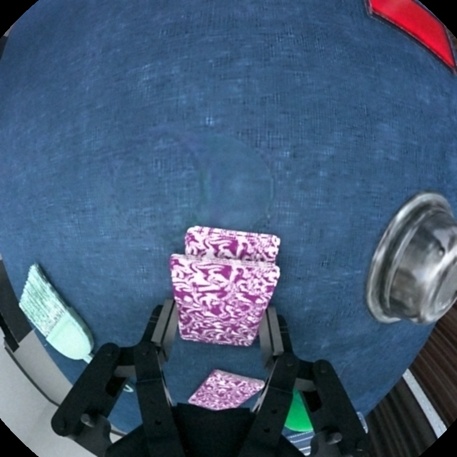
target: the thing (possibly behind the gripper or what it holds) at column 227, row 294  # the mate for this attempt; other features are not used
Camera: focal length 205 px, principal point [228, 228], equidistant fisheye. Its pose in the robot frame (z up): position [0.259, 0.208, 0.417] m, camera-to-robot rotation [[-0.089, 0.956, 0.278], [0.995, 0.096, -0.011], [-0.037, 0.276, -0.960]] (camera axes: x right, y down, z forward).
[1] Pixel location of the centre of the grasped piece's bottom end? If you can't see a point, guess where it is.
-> [219, 308]
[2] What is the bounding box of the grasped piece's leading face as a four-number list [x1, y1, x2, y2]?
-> [169, 252, 277, 340]
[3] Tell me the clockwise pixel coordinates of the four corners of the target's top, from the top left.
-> [188, 229], [278, 238], [256, 340], [188, 333]
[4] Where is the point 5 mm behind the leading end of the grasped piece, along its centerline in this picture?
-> [219, 314]
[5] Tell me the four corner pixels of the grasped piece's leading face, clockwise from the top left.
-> [169, 252], [277, 262], [252, 340], [182, 334]
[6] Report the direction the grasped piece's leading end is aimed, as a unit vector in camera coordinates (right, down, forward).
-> [0.05, -0.51, 0.86]
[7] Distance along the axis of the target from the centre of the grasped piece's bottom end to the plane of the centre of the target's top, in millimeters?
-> 11.2 mm
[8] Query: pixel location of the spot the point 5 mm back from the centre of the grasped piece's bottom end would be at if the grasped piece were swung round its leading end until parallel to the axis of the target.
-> [219, 312]
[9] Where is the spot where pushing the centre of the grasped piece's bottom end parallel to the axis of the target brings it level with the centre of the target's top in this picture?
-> [220, 298]
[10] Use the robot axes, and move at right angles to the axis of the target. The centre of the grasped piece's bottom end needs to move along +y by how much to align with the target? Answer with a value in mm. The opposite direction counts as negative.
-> 4.2
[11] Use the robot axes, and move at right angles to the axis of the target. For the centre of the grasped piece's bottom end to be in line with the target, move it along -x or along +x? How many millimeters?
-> -x, 4.1 mm
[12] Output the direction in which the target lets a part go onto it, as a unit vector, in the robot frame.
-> [0.00, 0.00, -1.00]
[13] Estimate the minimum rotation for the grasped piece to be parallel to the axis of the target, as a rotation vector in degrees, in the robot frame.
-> [1, -15, 0]
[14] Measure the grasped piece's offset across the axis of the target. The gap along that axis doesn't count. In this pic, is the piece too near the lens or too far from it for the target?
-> Too far
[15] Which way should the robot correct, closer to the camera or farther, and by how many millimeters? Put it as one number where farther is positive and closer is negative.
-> -4.1 mm
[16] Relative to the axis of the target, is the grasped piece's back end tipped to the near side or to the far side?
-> far side
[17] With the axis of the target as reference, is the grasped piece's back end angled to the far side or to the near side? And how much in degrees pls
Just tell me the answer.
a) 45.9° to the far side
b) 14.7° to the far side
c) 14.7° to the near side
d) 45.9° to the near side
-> b
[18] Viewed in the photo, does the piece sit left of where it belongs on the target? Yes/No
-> Yes
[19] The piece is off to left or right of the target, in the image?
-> Left
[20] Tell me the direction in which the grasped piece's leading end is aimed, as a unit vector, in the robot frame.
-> [-0.25, -0.01, -0.97]
